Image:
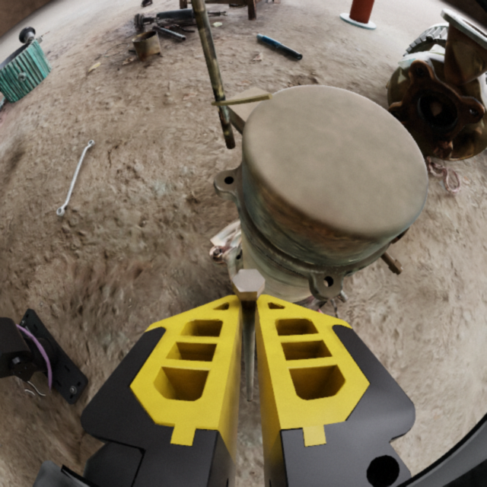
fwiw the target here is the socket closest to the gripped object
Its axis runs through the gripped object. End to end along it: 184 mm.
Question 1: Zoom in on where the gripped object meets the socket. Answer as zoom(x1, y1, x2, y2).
zoom(160, 100, 270, 210)
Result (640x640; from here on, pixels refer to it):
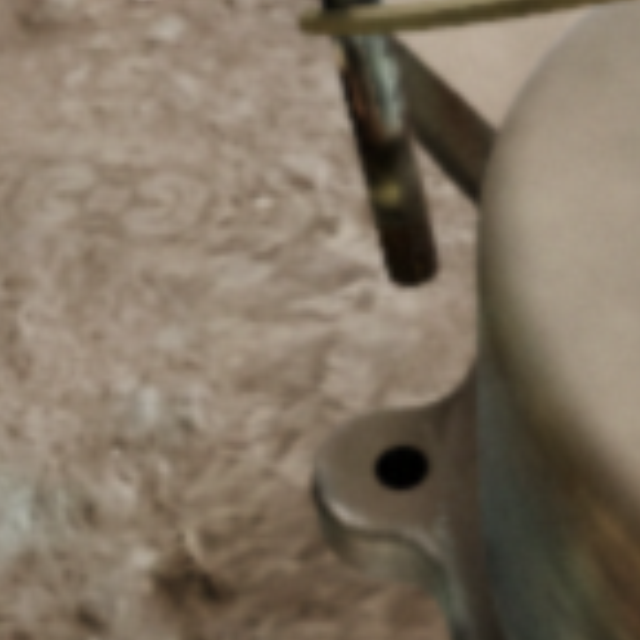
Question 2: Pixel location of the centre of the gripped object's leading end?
(414, 273)
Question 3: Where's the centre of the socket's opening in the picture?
(401, 468)
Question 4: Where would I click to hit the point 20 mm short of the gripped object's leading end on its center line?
(375, 100)
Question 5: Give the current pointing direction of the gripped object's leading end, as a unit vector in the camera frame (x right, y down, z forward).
[0.13, 0.50, 0.86]
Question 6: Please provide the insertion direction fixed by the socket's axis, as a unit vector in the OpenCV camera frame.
[0.02, 0.34, 0.94]
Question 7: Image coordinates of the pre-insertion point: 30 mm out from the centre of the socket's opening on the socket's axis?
(377, 285)
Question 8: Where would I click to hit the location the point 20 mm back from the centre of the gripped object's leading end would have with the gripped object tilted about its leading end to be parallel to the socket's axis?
(400, 122)
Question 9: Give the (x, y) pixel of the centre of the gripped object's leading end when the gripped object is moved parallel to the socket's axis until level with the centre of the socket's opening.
(428, 419)
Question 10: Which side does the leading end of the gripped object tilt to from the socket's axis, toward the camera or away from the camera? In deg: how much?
Toward, 11.2°
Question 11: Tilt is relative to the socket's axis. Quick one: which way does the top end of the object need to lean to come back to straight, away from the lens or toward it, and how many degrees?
Toward the lens, 11.2°
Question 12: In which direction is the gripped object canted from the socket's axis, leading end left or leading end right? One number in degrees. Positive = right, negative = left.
5.3
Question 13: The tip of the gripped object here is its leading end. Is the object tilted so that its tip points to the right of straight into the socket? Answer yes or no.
yes
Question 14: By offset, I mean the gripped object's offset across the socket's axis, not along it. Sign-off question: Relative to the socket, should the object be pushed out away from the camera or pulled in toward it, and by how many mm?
In toward the camera, 6.1 mm
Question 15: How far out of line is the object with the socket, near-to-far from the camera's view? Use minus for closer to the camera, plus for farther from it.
+6.1 mm
